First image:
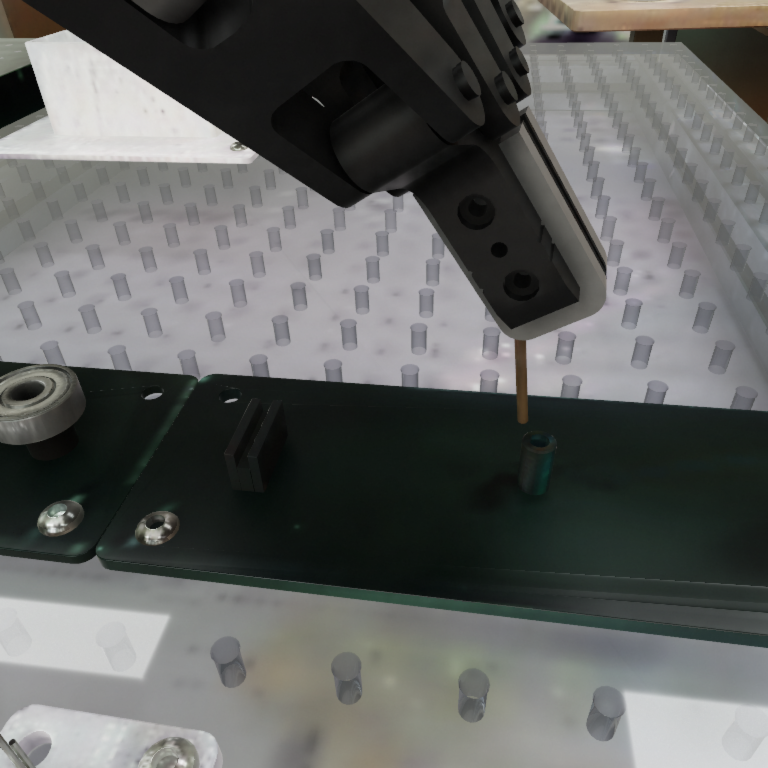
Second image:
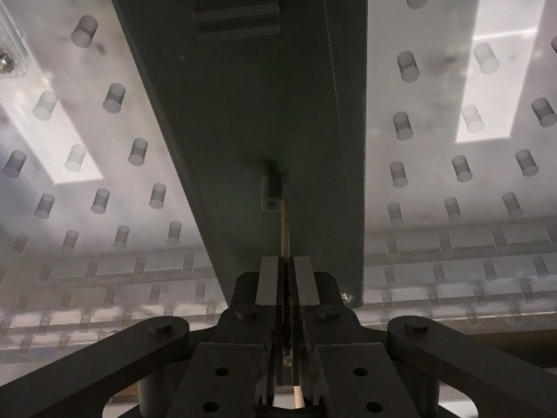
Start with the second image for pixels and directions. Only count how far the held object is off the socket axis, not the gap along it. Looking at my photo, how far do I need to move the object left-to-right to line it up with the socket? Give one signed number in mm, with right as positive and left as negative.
-4.4 mm
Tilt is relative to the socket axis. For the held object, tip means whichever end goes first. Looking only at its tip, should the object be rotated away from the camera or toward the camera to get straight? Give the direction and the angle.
Toward the camera, 7°
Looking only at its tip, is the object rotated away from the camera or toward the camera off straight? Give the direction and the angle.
Away from the camera, 7°
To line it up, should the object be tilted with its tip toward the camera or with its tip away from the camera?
Tilt it 7° with its tip toward the camera.
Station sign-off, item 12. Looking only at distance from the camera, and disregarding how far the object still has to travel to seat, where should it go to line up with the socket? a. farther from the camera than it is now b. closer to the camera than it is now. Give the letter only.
a
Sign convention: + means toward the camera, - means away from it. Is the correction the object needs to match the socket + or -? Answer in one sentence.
The correction is -.
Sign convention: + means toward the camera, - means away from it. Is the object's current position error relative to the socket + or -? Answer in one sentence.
The error is +.
